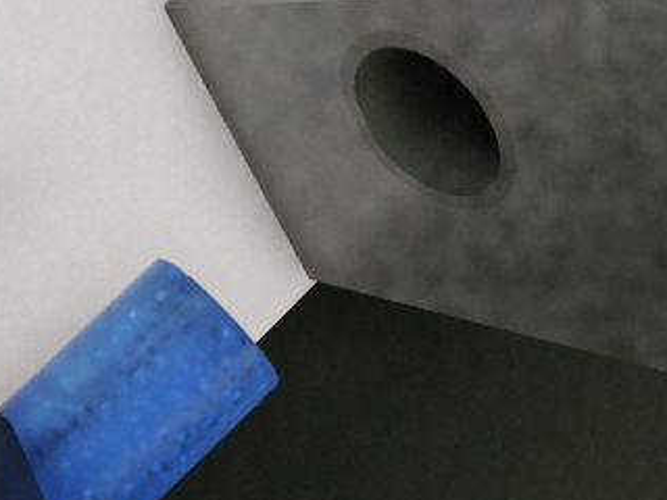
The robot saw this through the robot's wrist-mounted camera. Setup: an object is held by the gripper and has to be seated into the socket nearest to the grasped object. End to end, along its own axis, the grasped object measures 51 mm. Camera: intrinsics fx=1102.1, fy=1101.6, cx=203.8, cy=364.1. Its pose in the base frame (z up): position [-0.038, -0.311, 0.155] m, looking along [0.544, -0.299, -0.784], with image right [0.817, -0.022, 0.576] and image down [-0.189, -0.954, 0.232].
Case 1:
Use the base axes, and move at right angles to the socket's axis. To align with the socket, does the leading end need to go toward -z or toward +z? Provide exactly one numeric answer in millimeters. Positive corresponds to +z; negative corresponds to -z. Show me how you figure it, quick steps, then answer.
Move toward the bottom of the picture ≈ 0.3 mm, along [0.44, -0.71, 0.55]
Move further from the camera ≈ 0.1 mm, along [0.29, -0.47, -0.83]
z: 0.3 × 0.55 + 0.1 × -0.83 = 0.1 mm
Final answer: 0.1
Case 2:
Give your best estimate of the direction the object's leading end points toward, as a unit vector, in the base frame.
[0.76, 0.62, 0.18]
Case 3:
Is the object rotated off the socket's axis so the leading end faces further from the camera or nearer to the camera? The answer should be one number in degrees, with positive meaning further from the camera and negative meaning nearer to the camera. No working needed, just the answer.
-13
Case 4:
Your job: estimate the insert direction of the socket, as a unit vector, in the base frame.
[0.85, 0.53, 0.00]
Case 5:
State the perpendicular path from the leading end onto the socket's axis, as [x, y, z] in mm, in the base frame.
[0.1, -0.2, 0.1]
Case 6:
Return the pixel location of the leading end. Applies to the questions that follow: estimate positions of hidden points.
[223, 315]
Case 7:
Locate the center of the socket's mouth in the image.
[424, 124]
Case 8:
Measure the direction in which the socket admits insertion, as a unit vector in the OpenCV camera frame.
[0.68, -0.67, 0.30]
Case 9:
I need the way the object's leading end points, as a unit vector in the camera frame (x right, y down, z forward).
[0.72, -0.69, 0.09]
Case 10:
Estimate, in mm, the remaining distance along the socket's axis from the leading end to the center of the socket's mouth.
27.1 mm
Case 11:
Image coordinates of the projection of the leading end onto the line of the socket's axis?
[224, 318]
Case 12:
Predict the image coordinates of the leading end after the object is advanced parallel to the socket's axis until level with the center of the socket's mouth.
[422, 122]
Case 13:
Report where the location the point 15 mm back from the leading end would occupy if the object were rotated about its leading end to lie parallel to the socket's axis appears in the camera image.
[96, 438]
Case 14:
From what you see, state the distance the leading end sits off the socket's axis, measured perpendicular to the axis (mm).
0.3 mm
